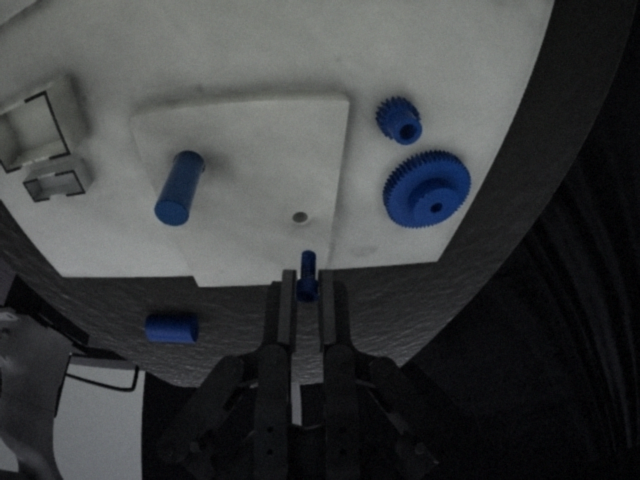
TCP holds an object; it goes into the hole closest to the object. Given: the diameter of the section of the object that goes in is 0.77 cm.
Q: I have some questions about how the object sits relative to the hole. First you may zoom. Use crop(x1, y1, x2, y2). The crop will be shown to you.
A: crop(260, 190, 380, 310)
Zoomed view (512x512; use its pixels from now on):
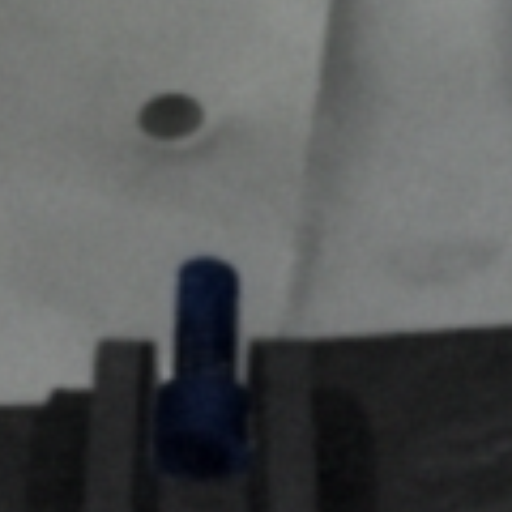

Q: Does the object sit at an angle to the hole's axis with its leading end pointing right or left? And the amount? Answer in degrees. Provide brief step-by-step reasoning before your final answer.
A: Leading end at (208, 274)
20 mm back along its center line: (203, 409)
If it were straight, that would be at (224, 410)
The difference has a component of 21.3 px left
At about 8.54 px/mm, that's 21.3 / 8.54 = 2.5 mm
Its tail end leans asin(2.5 / 20) = 7° that way, so its leading end points right
=> 7 degrees right

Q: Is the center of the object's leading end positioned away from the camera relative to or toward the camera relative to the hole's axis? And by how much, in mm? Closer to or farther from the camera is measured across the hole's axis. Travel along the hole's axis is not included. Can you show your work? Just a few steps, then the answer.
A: Leading end at (208, 274), hole at (171, 118)
Gap along the axis ≈ 26.8 mm
Pushed straight in, it lands at (190, 123)
Its miss has a component of 7.4 px away from the camera
Scale that way ≈ 4.94 px/mm
Offset = 7.4 / 4.94 = 1.5 mm
=> 1.5 mm away
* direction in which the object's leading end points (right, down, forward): [0.01, -0.75, 0.66]
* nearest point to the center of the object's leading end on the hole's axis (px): (187, 270)
